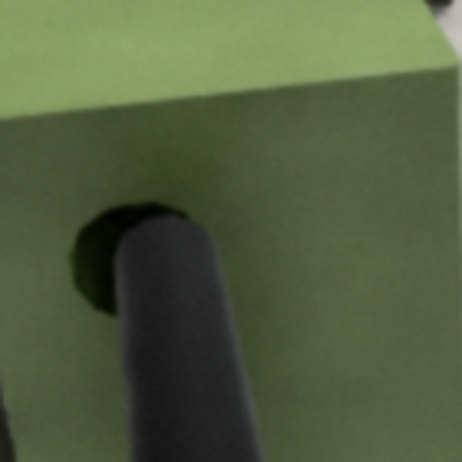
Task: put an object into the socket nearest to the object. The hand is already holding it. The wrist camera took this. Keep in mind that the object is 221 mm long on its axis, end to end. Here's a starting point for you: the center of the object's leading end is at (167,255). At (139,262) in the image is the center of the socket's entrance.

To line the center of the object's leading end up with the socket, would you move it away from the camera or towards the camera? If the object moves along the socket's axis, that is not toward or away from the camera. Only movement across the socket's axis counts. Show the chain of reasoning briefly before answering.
Leading end at (167,255), socket at (139,262)
Gap along the axis ≈ 6.3 mm
Pushed straight in, it lands at (163,213)
Its miss has a component of 47.8 px towards the camera
Scale that way ≈ 12.65 px/mm
Offset = 47.8 / 12.65 = 3.8 mm
Answer: Away
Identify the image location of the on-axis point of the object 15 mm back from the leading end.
(174,379)
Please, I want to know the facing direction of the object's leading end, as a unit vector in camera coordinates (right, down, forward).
[-0.12, -0.47, 0.87]
